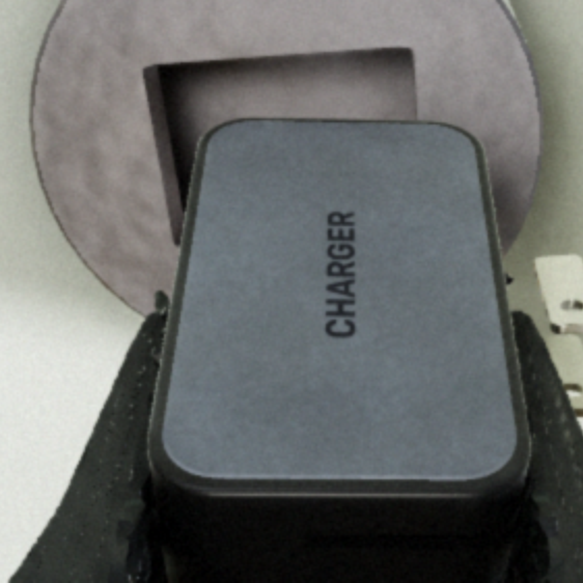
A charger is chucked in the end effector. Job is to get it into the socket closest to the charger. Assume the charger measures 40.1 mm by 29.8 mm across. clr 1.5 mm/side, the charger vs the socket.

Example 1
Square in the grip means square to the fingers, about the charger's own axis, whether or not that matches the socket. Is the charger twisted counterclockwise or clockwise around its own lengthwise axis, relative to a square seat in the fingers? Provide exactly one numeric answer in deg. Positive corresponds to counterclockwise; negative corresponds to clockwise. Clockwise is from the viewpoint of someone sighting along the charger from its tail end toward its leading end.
-1

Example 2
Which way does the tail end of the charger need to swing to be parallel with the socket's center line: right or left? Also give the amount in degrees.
2 degrees left

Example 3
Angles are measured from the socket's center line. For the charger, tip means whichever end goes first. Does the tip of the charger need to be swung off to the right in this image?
Yes.

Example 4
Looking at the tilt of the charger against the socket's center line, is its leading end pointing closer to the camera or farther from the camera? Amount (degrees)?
12 degrees closer

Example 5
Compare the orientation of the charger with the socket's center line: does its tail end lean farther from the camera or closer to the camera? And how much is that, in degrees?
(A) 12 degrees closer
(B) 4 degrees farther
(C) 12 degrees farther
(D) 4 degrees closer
C

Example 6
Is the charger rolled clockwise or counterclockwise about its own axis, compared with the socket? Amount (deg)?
6 degrees clockwise

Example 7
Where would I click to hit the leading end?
(340, 197)

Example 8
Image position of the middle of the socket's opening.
(288, 151)

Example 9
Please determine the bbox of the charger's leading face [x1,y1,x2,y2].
[223, 113, 459, 271]

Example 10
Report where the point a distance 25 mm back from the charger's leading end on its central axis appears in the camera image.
(339, 311)

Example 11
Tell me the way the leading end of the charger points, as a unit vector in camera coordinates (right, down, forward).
[-0.02, -0.67, 0.74]

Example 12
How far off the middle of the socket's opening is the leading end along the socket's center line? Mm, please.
17.3 mm

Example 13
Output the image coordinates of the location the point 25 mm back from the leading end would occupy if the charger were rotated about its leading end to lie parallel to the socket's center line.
(337, 279)

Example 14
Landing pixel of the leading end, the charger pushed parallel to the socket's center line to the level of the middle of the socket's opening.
(342, 152)

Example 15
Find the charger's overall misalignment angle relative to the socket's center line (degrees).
12
